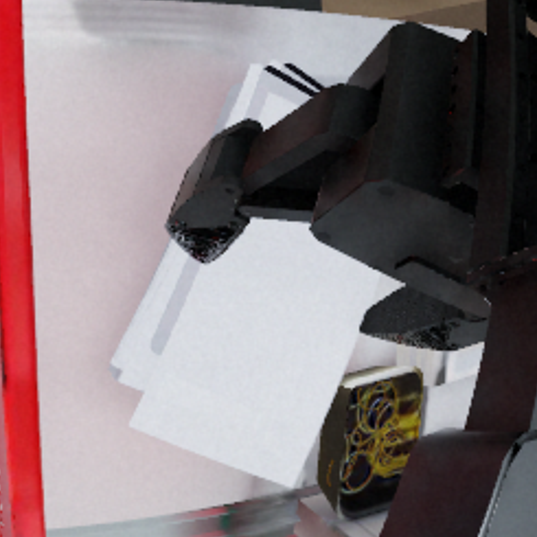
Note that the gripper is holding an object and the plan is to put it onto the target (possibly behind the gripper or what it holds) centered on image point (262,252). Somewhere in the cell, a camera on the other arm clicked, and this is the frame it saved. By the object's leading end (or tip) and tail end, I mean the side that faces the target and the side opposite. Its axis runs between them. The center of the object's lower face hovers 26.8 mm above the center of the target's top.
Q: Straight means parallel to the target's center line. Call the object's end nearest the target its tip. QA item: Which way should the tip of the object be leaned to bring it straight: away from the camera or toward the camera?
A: The tip should be leaned 13.0° toward the camera.

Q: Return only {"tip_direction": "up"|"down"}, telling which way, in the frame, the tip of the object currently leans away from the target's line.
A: {"tip_direction": "down"}

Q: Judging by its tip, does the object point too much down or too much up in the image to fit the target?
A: down
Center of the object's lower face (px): [286, 290]
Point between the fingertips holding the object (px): [276, 296]
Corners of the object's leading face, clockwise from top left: [268, 93], [413, 163], [291, 487], [128, 425]
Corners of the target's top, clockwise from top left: [252, 62], [377, 136], [261, 431], [118, 382]
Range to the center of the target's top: 33.4 cm
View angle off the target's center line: 28.7°
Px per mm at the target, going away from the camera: 1.7
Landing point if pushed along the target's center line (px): [261, 283]
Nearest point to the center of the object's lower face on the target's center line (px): [288, 257]
